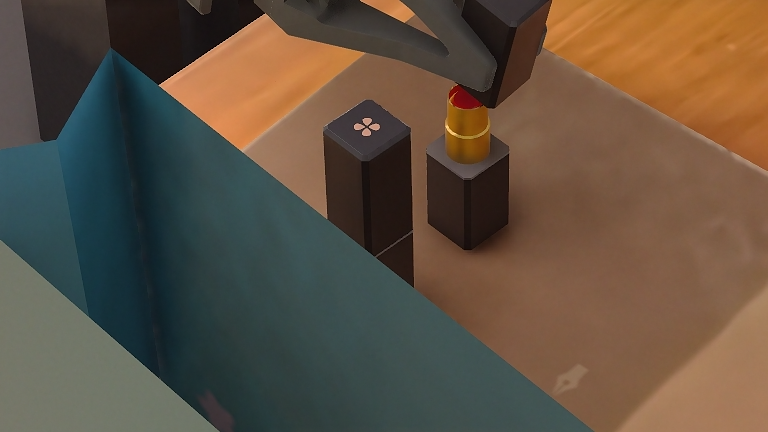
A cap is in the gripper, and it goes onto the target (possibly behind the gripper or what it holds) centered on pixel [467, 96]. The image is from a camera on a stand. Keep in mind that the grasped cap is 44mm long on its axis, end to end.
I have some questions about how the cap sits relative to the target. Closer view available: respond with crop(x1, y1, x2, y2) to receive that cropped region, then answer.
crop(390, 0, 570, 180)
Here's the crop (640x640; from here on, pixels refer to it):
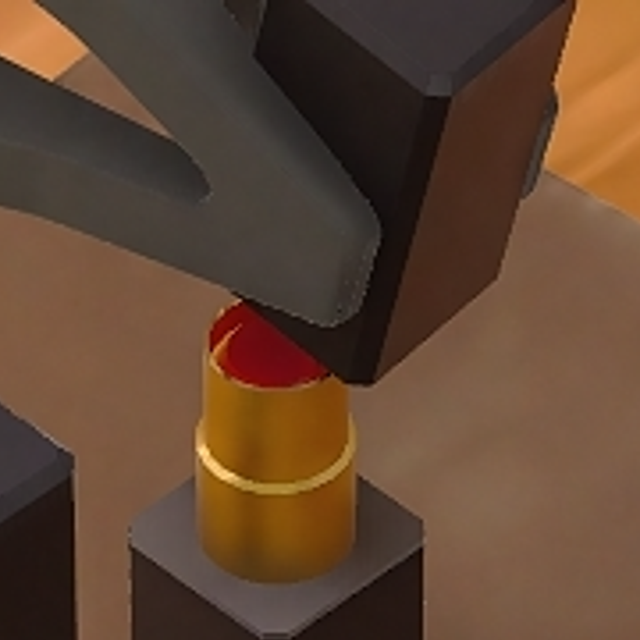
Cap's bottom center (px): (348, 262)
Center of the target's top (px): (276, 341)
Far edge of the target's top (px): (276, 291)
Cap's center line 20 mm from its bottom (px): (384, 128)
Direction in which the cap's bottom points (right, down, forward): [-0.13, 0.55, 0.82]
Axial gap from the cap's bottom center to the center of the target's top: 9 mm
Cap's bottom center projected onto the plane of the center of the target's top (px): (348, 331)
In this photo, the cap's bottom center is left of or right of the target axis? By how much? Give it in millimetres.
6 mm right
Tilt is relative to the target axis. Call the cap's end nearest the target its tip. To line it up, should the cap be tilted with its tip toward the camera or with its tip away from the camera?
Tilt it 10° with its tip toward the camera.
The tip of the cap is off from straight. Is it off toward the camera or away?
away
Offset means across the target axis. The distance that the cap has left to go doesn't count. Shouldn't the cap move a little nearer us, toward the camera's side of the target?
Yes
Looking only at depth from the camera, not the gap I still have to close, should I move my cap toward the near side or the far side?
Toward the near side.
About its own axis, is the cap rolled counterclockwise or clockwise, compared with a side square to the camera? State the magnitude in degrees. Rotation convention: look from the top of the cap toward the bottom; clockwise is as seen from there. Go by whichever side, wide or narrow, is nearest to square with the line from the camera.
29° clockwise
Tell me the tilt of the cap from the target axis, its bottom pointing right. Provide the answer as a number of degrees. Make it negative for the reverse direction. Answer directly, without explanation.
-9
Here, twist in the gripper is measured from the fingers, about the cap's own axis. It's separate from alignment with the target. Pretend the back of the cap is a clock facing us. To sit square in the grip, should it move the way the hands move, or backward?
It should move the way the hands move, 5°.
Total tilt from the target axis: 14°
